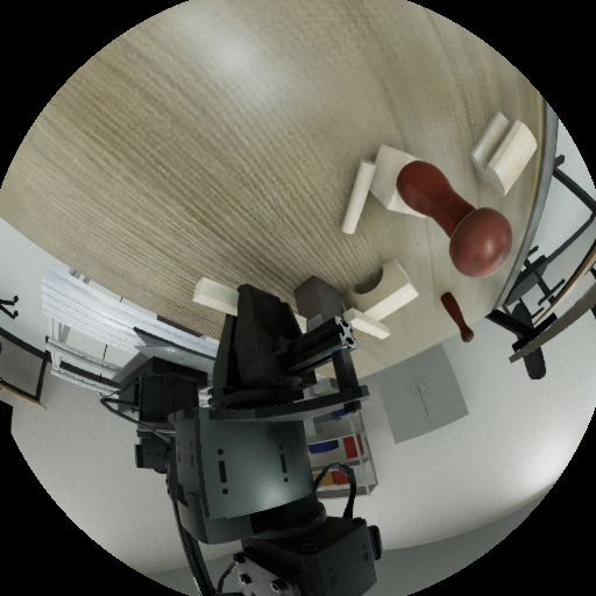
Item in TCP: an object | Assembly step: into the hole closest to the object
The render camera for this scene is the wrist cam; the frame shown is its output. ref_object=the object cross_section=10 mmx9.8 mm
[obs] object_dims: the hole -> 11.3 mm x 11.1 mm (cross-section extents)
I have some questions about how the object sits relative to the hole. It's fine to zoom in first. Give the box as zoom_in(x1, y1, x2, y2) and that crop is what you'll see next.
zoom_in(250, 270, 370, 390)
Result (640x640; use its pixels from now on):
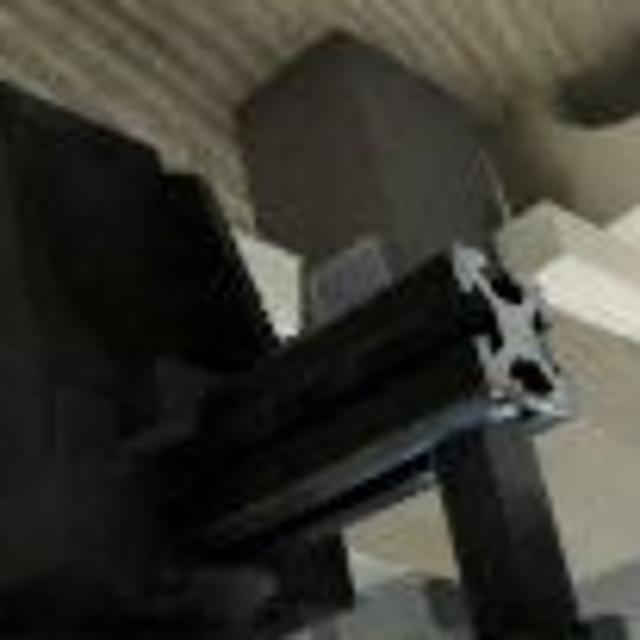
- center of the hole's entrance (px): (350, 296)
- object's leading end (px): (271, 302)
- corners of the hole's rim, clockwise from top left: (311, 279), (372, 240), (392, 314), (328, 352)
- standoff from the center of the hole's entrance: 16 mm
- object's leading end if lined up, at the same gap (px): (267, 266)
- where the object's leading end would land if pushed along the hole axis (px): (356, 330)
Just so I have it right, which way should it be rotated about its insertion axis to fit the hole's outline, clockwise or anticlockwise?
Anticlockwise
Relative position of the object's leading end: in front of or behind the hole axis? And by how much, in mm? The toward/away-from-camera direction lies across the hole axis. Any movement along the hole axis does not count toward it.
in front, 3 mm
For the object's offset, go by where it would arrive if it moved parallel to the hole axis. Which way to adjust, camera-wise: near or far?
Far.
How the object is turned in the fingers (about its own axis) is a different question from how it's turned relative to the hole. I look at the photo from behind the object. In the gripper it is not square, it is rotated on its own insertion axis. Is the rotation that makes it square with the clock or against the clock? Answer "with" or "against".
against
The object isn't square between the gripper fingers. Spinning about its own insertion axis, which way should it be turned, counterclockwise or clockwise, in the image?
counterclockwise
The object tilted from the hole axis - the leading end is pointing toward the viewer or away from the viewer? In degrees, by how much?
Hard to tell from this view: probably between 18° toward and 10° away. I'd look again from closer, or from another side.
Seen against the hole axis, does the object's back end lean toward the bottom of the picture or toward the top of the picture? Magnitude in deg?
Can't tell exactly from this view: somewhere between 11° up and 17° down. I'd look again from closer, or from another side.
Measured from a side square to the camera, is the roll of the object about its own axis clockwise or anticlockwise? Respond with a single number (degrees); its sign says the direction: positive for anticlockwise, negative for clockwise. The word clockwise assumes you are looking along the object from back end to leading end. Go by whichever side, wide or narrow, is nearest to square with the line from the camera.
+26
